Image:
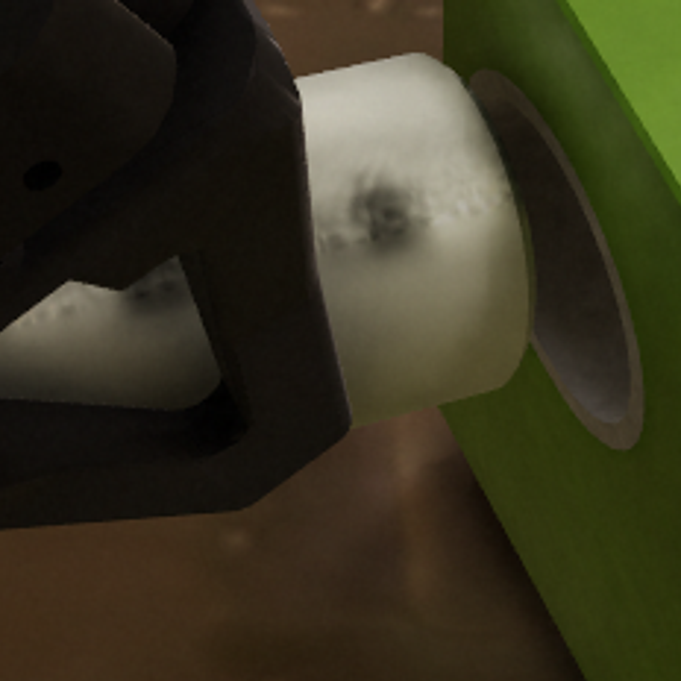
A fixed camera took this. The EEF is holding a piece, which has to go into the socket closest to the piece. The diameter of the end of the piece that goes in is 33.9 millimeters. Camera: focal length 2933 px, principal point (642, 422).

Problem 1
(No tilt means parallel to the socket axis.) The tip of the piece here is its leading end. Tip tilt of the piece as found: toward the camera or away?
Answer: As found, the tip is tilted 8° away from the camera.
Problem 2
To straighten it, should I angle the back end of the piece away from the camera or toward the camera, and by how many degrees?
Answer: Away from the camera, 8 degrees
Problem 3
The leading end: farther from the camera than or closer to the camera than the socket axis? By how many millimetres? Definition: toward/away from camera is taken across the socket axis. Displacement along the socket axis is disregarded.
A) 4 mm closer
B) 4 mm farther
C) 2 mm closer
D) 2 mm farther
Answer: C
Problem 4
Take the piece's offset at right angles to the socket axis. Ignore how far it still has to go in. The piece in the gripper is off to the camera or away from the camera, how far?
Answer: To the camera, 2 mm.
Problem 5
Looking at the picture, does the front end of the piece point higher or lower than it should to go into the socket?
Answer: lower
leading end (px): (464, 219)
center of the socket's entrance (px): (550, 261)
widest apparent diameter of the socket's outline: 348 px
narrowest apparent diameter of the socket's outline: 94 px
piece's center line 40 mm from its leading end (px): (76, 315)
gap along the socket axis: 7 mm
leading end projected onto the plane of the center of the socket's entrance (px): (530, 194)
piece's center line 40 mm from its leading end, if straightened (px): (82, 365)
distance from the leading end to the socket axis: 7 mm
